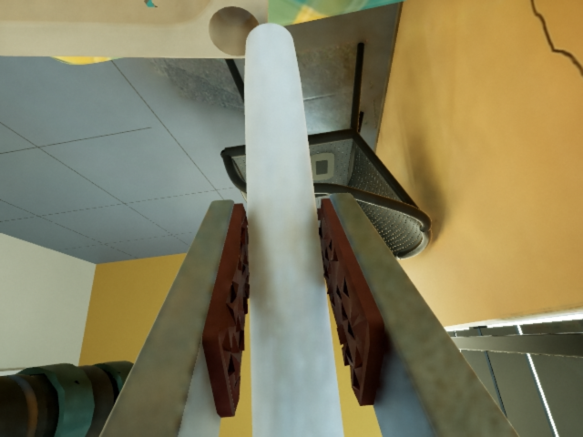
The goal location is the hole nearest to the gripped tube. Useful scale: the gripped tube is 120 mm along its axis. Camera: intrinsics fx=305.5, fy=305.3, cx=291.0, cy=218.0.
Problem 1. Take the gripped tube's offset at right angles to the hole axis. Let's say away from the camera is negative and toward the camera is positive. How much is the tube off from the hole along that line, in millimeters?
-1 mm
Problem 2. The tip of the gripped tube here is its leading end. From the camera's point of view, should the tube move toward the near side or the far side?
Toward the near side.
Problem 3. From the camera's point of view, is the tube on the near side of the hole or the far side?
The far side.
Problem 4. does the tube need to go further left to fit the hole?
yes
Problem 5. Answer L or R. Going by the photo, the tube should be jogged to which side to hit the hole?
L
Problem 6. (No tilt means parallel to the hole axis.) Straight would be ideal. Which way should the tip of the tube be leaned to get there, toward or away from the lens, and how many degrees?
Away from the lens, 2°
